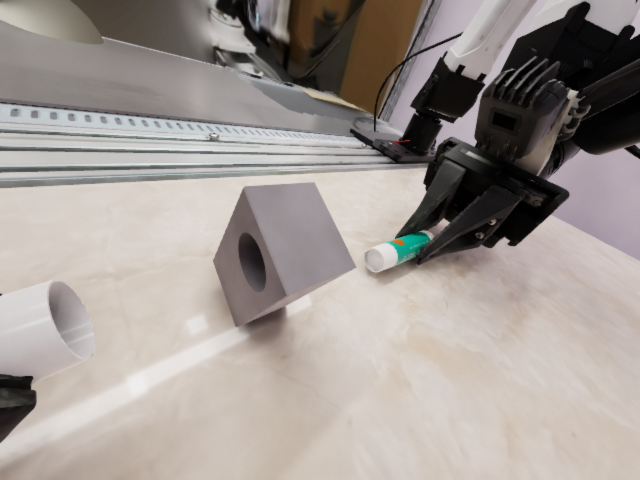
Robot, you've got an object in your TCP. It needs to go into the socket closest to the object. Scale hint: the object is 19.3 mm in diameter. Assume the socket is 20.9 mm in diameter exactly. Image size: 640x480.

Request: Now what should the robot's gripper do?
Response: Swing the object's back end 6° up in the image and 6° toward the camera, pivoting on its leading end. Move the object 1.5 mm up in the image and 0.7 mm toward the camera. Then slide it straight in.
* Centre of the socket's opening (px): [251, 262]
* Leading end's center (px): [74, 318]
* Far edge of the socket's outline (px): [241, 265]
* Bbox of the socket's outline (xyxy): [238, 232, 265, 292]
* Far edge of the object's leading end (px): [88, 313]
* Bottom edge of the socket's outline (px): [259, 292]
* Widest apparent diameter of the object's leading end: 87 px
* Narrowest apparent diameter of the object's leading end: 36 px
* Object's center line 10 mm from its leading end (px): [7, 343]
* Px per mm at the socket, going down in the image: 3.0
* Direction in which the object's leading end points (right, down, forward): [0.79, -0.32, 0.53]

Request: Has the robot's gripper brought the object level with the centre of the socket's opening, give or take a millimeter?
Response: No
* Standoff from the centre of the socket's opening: 42.5 mm
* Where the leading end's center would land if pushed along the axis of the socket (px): [251, 267]
